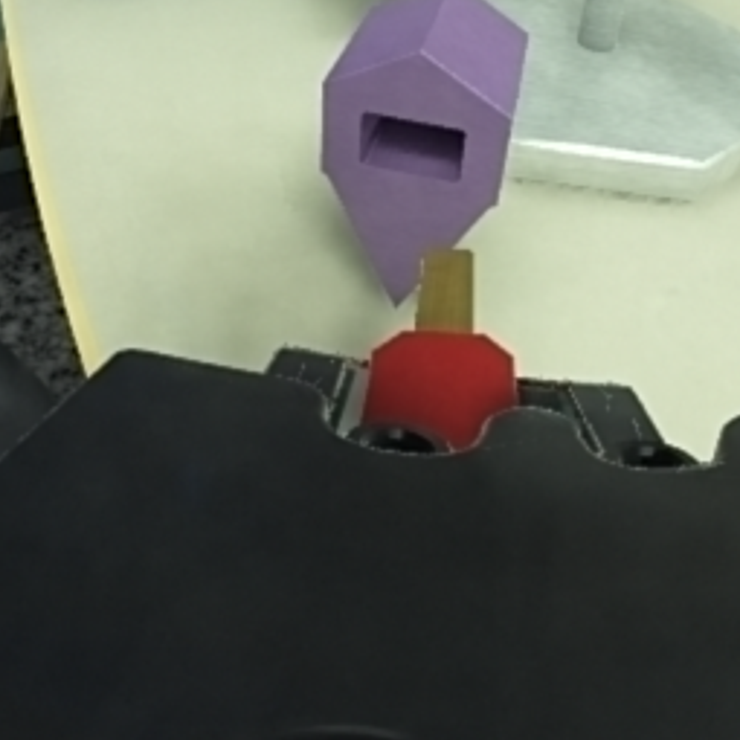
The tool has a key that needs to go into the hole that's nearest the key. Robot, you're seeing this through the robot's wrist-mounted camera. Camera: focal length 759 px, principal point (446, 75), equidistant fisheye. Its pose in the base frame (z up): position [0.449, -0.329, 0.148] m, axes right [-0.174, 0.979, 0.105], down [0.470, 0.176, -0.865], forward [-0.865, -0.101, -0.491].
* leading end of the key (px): (448, 251)
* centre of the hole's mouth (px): (411, 147)
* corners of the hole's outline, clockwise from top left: (361, 110), (467, 130), (459, 183), (358, 163)
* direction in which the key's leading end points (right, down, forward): [0.03, -0.32, 0.95]
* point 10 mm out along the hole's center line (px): (400, 174)
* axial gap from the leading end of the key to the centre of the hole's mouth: 33 mm
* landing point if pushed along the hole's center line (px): (475, 149)

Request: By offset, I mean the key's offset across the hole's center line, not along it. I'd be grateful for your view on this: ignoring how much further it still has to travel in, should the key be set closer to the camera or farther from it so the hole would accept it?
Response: farther

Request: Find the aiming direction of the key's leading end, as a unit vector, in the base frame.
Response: [-0.98, -0.12, -0.18]

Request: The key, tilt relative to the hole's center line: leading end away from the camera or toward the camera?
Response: away

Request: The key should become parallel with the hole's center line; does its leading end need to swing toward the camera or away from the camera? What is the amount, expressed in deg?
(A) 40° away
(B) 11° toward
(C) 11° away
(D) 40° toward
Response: B

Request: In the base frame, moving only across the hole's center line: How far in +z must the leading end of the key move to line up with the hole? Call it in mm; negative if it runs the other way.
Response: -3

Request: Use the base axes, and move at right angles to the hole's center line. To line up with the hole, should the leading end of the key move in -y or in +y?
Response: -y

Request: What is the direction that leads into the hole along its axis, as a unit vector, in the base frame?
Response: [-1.00, 0.00, 0.00]

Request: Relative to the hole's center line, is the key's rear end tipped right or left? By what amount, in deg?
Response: right, 5°

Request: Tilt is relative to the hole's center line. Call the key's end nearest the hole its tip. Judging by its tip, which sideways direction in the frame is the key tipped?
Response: Left

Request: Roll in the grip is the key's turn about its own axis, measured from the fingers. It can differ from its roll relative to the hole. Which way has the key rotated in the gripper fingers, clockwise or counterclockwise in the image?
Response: Counterclockwise

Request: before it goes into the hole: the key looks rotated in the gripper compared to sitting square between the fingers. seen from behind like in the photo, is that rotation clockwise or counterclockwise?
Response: counterclockwise

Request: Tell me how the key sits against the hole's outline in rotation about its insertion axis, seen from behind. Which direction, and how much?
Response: Counterclockwise, 6 degrees

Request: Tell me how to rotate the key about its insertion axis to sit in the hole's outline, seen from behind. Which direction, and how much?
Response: Clockwise, 6 degrees
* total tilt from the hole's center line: 13°
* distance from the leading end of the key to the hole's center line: 14 mm
